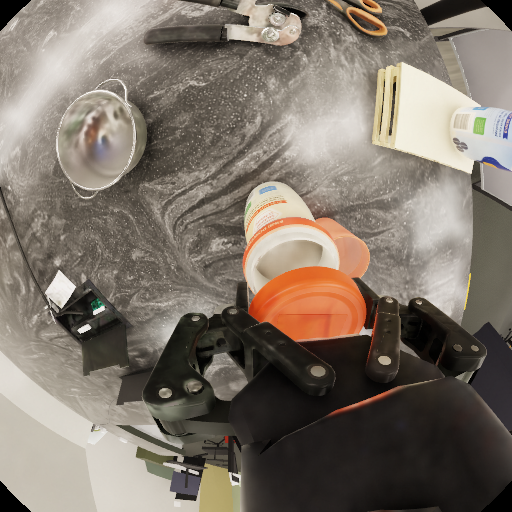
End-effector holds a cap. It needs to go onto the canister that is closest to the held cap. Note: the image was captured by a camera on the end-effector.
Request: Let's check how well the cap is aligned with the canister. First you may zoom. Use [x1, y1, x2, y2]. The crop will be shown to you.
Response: [240, 190, 440, 390]
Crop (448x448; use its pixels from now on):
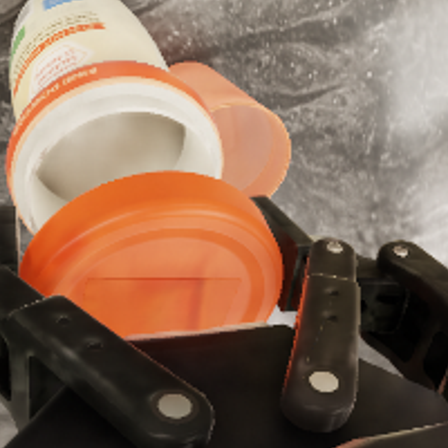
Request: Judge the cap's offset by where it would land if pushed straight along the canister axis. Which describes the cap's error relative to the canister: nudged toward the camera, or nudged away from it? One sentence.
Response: It's nudged away from the camera.
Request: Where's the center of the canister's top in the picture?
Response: (125, 197)
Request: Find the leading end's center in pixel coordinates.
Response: (148, 281)
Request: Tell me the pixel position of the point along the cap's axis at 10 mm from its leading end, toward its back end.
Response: (154, 306)
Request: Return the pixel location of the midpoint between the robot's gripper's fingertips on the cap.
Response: (130, 218)
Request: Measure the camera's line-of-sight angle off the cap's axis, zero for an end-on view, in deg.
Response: 45 degrees
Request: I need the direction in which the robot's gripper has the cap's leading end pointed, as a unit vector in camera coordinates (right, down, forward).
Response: [-0.03, -0.48, 0.87]
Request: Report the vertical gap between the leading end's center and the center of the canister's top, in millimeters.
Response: 31.2 mm
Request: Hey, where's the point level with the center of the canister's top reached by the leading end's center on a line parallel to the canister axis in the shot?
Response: (128, 216)
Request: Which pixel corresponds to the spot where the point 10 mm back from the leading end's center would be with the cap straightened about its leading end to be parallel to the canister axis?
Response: (155, 306)
